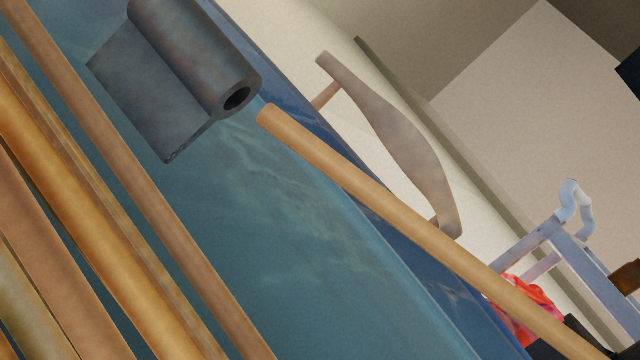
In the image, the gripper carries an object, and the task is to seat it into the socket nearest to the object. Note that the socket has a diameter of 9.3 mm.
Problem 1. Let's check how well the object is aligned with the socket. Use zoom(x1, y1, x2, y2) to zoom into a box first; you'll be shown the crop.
zoom(190, 60, 350, 220)
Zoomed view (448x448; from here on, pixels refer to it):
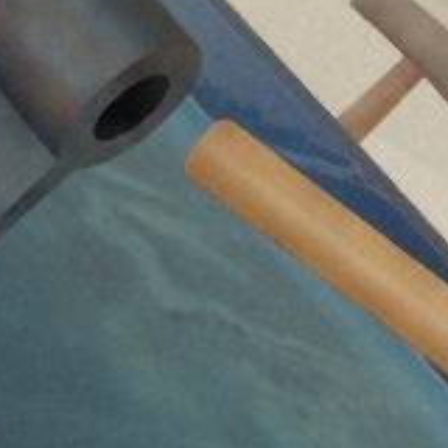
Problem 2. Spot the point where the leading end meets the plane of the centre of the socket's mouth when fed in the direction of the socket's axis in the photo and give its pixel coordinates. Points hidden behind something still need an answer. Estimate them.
(158, 90)
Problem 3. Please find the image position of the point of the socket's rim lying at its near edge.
(119, 94)
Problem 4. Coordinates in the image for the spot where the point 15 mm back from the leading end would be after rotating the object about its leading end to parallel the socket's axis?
(300, 258)
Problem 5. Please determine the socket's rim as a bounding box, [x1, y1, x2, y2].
[93, 74, 169, 140]
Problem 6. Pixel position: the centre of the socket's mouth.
(131, 108)
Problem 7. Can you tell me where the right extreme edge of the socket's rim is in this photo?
(168, 77)
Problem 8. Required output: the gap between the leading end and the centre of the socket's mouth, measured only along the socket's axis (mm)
8
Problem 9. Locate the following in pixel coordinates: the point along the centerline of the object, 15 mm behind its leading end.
(324, 236)
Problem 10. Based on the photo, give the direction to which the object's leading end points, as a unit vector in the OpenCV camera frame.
[-0.79, -0.60, 0.11]
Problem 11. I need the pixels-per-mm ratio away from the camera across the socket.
3.7
